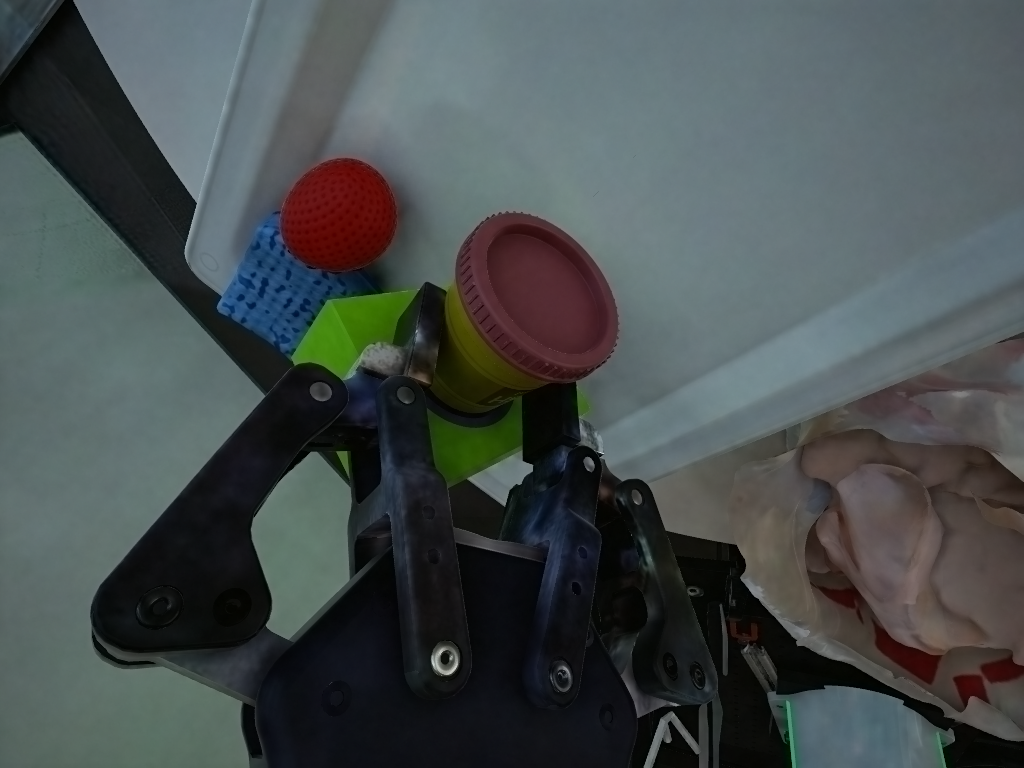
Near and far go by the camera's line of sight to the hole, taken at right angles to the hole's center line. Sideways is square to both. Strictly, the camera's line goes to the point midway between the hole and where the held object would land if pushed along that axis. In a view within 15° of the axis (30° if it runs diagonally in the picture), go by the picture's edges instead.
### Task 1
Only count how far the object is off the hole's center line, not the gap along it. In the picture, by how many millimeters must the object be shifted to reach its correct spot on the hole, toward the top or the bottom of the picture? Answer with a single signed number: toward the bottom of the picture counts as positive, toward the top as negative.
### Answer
-1.8 mm
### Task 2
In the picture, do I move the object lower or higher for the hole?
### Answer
Move it higher in the picture.
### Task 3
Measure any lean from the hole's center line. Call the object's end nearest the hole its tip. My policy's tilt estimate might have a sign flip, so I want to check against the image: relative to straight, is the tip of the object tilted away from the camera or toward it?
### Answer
The tip is tilted away from the camera.
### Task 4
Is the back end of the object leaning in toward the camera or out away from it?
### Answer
toward
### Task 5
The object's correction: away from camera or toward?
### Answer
Away from the camera.
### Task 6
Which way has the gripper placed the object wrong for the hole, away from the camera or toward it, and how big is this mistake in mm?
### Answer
Toward the camera, 1.5 mm.
